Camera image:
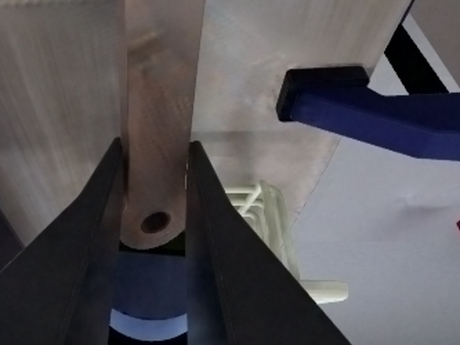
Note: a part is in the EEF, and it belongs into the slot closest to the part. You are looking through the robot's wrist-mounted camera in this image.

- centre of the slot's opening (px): [151, 241]
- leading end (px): [151, 239]
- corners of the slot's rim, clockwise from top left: [114, 226], [190, 232], [190, 256], [111, 250]
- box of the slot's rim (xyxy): [111, 226, 190, 256]
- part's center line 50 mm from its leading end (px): [156, 120]
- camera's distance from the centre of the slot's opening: 14.5 cm
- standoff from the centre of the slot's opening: 7.4 mm
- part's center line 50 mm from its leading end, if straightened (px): [155, 149]
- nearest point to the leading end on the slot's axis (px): [151, 232]
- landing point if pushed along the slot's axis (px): [150, 248]
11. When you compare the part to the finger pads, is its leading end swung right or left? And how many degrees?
0 deg
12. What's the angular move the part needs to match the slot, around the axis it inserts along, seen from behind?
24 degrees clockwise
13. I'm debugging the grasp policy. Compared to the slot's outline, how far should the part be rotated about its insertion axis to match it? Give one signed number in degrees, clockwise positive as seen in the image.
24°
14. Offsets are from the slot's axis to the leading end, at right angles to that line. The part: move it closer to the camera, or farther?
Farther
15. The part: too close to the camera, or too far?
Too close
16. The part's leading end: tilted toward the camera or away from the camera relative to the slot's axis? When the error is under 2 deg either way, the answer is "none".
toward
